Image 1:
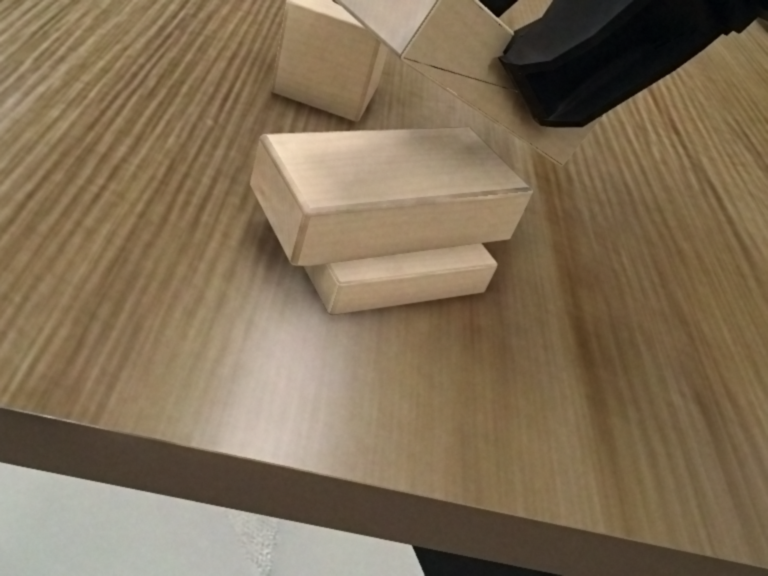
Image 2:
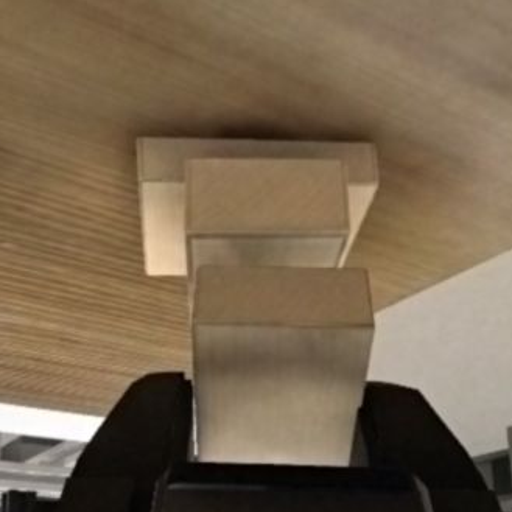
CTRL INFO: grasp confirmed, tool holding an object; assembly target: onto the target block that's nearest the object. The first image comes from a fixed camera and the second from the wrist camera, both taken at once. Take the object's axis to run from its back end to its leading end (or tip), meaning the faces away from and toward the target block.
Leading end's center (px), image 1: [453, 88]
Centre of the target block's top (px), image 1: [401, 162]
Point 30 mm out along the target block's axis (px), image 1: [441, 39]
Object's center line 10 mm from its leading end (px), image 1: [482, 49]
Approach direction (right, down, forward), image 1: [-0.26, 0.73, 0.64]
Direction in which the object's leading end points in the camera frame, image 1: [-0.59, 0.75, 0.32]
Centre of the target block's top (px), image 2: [259, 302]
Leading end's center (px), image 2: [274, 387]
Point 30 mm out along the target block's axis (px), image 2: [263, 443]
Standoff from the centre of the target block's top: 20.0 mm
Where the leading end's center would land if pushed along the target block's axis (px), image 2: [271, 292]
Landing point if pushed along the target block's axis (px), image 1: [425, 166]
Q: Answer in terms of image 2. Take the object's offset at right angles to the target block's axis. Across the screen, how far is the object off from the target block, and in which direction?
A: 2.6 mm to the right
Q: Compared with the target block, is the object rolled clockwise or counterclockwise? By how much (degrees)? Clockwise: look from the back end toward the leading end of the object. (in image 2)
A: 1° counterclockwise
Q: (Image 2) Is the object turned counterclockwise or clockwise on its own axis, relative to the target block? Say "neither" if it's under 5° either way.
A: neither
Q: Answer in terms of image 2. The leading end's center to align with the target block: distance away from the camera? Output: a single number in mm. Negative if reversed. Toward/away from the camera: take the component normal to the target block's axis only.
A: 5.3
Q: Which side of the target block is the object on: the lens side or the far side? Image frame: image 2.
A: the lens side
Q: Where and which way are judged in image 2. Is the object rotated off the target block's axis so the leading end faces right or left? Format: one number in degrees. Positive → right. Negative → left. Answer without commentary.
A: 1
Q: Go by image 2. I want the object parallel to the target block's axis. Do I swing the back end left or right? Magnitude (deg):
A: 1° right
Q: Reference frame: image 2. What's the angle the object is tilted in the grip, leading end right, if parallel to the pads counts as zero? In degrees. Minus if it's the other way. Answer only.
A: -1
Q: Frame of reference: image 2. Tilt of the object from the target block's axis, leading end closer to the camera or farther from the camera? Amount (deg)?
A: 26° farther
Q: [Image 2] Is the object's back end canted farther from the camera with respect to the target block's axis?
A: No
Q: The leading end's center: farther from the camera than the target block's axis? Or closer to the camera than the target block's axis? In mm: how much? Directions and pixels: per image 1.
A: 1.8 mm farther
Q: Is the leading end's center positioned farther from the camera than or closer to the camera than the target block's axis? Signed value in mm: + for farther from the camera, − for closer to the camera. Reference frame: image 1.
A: 1.8
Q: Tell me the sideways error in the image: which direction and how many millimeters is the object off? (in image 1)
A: Right, 5.6 mm
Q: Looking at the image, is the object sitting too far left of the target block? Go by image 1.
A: No
